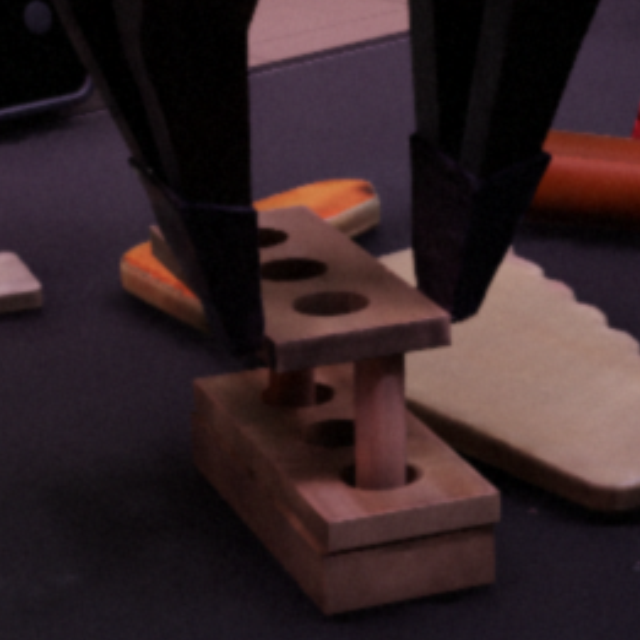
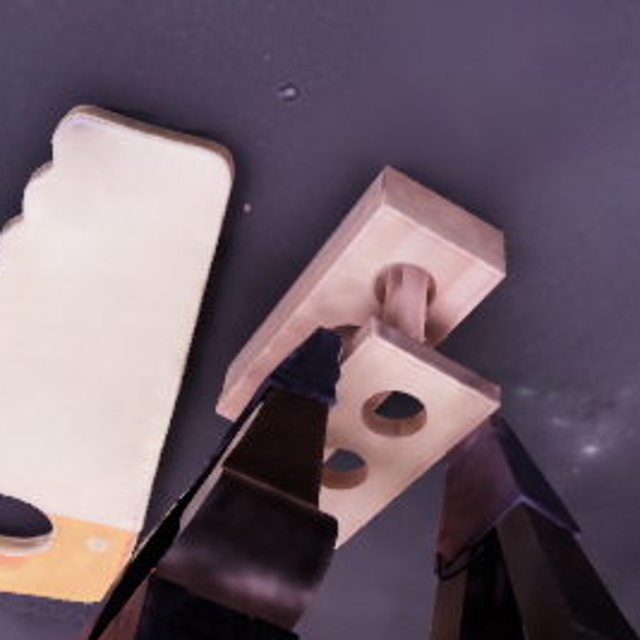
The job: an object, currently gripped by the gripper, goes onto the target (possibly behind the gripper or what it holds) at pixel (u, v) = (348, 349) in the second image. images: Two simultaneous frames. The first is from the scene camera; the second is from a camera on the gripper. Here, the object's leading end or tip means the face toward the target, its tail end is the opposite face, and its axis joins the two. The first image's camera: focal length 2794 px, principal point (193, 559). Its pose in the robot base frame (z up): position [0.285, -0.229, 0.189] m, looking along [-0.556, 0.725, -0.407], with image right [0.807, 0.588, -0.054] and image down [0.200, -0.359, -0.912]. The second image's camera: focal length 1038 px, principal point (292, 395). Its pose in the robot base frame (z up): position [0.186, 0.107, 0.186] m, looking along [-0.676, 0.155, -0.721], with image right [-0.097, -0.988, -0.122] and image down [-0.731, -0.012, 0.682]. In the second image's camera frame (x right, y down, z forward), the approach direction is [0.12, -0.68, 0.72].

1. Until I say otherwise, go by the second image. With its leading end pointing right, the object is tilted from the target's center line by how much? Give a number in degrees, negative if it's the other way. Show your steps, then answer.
Leading end at (336, 451)
10 mm back along its center line: (331, 488)
If it were straight, that would be at (331, 488)
The difference has a component of 0.2 px left
At about 5.06 px/mm, that's 0.2 / 5.06 = 0.0 mm
Its tail end leans asin(0.0 / 10) = 0° that way
Answer: 0
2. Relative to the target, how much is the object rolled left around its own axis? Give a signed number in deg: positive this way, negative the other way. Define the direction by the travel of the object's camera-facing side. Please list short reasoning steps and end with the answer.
Across its leading end, its midline runs from (276, 421) to (393, 481)
Matched to the target, that would run from (276, 421) to (394, 481)
So it's rolled about 1° right
Answer: -1
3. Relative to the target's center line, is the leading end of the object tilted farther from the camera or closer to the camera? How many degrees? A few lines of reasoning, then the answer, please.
If it were straight, the object would be seen about 47° from end-on
It's seen about 47° from end-on
Its tail end leans 47 - 47 = 0°
Answer: 0°
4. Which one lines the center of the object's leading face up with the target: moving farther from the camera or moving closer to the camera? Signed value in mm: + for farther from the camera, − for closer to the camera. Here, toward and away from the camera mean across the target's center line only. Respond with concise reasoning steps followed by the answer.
The second image: leading end at (336, 451), target at (348, 349)
The first image: leading end at (292, 297), target at (337, 431)
Let g be the gap along the axis, d the offset away from the second image's camera, and s the offset to the right in the second image
s ≈ 0.0 mm
In the second image it looks 21.1 mm out along the axis: 0.66 g + 0.76 d = 21.1
In the first image it looks 22.4 mm out along the axis: 0.93 g + 0.25 d - 0.27 s = 22.4
Solving: g = 21.7 mm, d = 8.9 mm
Answer: -8.9
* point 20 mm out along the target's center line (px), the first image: (333, 318)
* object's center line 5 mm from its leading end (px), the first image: (290, 268)
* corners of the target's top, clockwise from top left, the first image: (189, 378), (347, 353), (503, 491), (325, 523)
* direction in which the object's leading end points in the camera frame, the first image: [0.06, 0.92, 0.39]
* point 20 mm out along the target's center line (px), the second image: (340, 414)
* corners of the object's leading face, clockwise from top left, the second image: (373, 314), (500, 386), (307, 558), (198, 506)
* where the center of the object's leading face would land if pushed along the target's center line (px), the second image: (345, 380)
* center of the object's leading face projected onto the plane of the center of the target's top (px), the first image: (297, 420)
